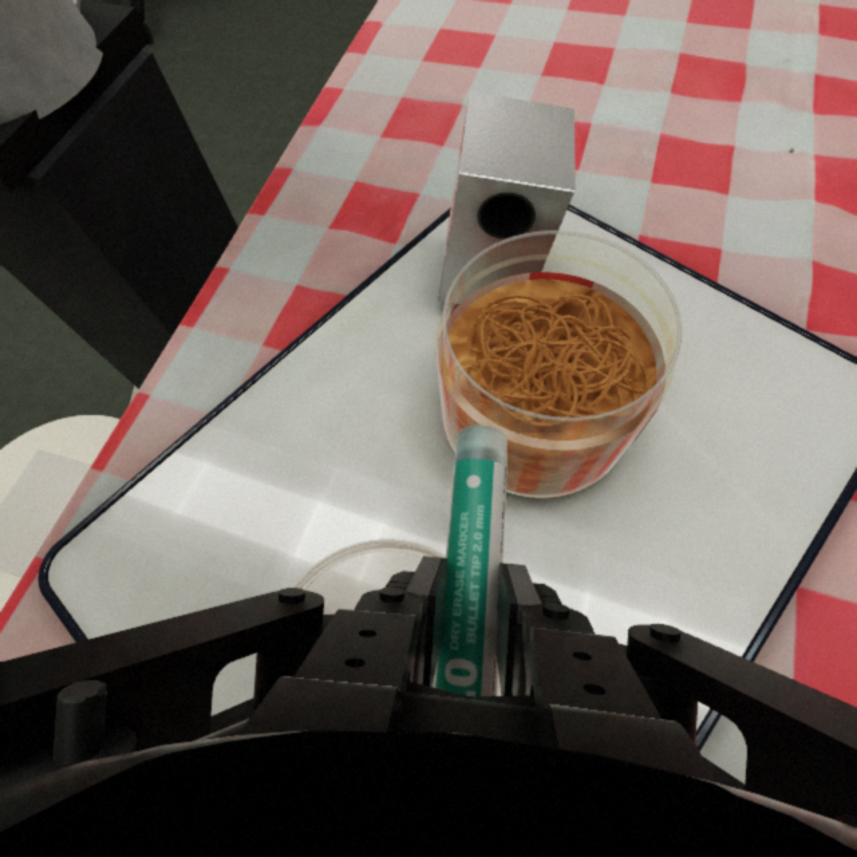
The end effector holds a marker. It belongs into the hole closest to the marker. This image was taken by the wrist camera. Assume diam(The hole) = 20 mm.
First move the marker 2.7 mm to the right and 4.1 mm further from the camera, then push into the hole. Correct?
Not yet. That move goes the wrong way. Move the marker 2.7 mm to the right and 4.1 mm nearer to the camera. Then guide it straight in.
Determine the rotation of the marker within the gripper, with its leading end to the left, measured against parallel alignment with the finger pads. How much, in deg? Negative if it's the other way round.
0
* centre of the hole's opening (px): (506,216)
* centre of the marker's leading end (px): (482,433)
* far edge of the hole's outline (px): (504,236)
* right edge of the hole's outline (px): (532,217)
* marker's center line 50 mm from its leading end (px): (471,597)
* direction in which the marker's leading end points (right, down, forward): [0.11, -0.90, 0.41]
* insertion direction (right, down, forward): [0.11, -0.90, 0.43]
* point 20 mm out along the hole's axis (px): (503,256)
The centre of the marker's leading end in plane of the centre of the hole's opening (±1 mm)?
no
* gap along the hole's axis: 91.0 mm
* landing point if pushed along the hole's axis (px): (498,225)
